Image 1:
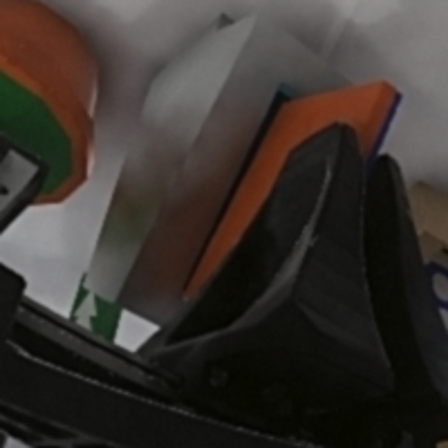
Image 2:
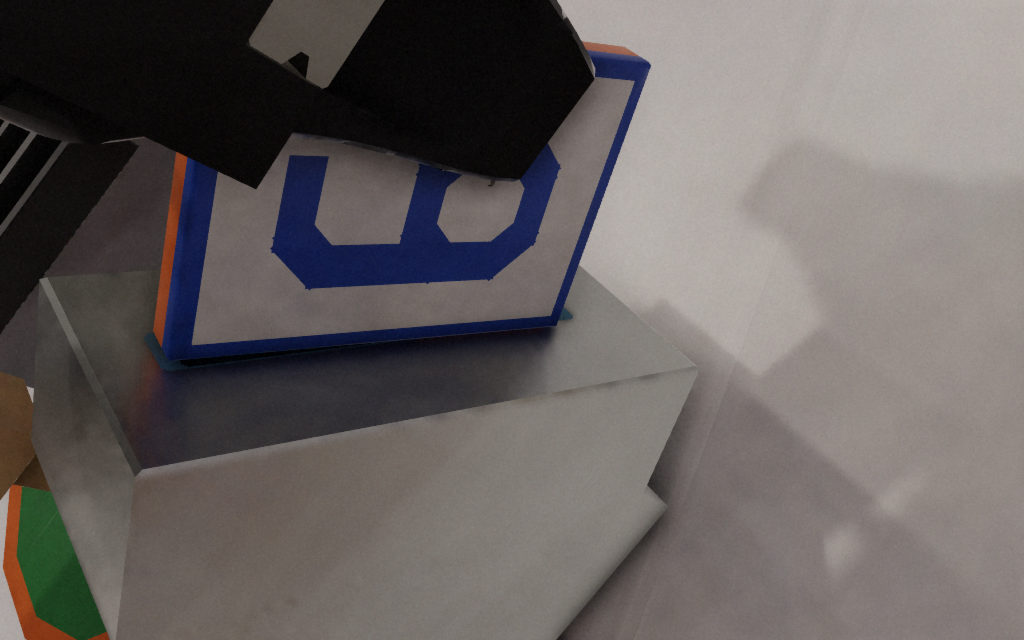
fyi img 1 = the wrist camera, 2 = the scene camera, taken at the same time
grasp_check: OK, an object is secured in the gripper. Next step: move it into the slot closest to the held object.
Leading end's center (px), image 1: (243, 201)
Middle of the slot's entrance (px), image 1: (242, 192)
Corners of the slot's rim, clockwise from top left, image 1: (278, 89), (298, 103), (205, 302), (181, 290)
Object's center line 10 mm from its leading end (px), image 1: (260, 202)
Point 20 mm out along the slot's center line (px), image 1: (277, 193)
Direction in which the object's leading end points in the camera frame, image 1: [-0.55, 0.14, 0.83]
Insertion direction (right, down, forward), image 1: [-0.55, 0.13, 0.83]
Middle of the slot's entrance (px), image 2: (385, 325)
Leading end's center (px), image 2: (377, 330)
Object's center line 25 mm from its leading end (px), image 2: (413, 193)
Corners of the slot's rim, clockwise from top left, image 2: (163, 333), (535, 294), (562, 318), (183, 367)
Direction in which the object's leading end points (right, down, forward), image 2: [-0.28, 0.83, 0.48]
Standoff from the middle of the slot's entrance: 0.3 mm
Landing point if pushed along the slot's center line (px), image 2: (377, 332)
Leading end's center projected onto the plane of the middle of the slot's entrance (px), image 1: (243, 201)
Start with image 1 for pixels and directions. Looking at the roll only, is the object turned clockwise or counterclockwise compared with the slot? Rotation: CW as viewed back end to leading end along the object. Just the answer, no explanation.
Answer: Clockwise
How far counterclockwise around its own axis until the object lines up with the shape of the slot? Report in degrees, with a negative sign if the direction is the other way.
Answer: 2
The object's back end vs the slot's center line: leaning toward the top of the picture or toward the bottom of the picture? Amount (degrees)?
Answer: Up, 1°
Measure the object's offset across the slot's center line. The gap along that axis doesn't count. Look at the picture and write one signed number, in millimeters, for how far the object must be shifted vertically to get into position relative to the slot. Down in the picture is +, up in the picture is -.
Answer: -2.9 mm
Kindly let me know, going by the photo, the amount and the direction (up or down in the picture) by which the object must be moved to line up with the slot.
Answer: Up, 2.9 mm
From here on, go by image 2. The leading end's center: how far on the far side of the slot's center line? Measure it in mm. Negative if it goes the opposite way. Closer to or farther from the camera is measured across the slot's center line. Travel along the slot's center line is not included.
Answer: -2.7
